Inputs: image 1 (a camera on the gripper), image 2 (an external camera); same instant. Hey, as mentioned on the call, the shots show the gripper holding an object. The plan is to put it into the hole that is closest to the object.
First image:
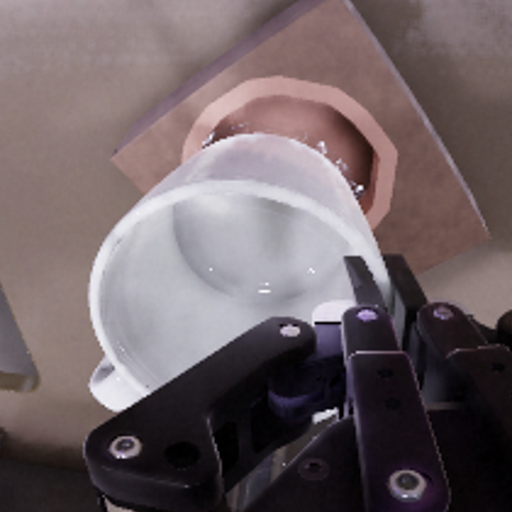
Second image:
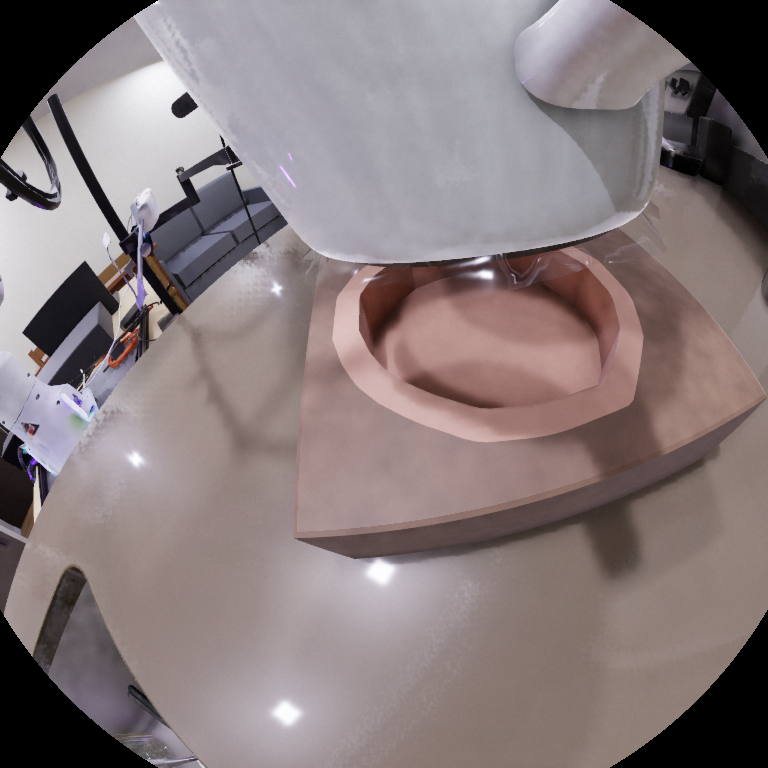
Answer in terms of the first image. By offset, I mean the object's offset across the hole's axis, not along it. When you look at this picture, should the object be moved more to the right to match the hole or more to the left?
right
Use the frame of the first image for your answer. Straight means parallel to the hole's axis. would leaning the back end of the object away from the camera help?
yes
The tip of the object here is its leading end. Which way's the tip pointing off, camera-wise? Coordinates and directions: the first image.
Away from the camera.
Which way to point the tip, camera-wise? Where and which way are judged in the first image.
Toward the camera.
